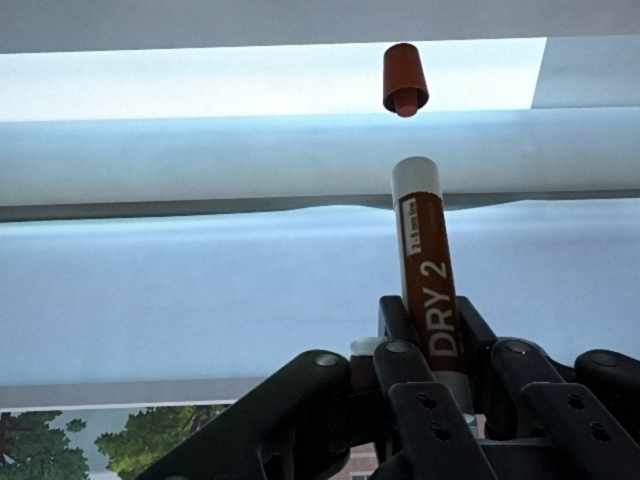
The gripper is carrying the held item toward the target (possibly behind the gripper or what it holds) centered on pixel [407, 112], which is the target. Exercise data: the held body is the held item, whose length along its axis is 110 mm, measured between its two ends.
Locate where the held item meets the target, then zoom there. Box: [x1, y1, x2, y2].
[290, 20, 530, 260]
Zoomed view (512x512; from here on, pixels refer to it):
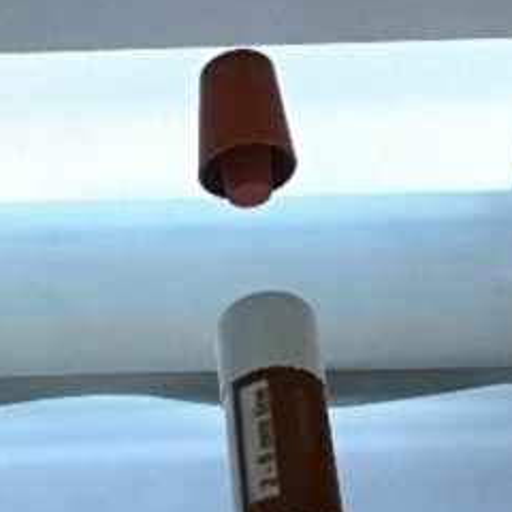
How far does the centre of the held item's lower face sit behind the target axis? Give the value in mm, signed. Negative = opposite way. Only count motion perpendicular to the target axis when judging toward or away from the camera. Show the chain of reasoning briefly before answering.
Leading end at (265, 323), target at (250, 196)
Gap along the axis ≈ 28.8 mm
Pushed straight on, it lands at (249, 185)
Its miss has a component of 10.9 px toward the viewer
Scale that way ≈ 3.02 px/mm
Offset = 10.9 / 3.02 = 3.6 mm
Final answer: -3.6
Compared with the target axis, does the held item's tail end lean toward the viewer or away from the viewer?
toward
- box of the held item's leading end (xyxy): [214, 288, 315, 355]
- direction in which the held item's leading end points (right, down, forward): [0.01, -0.83, 0.55]
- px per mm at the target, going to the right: 5.4
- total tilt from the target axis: 14°
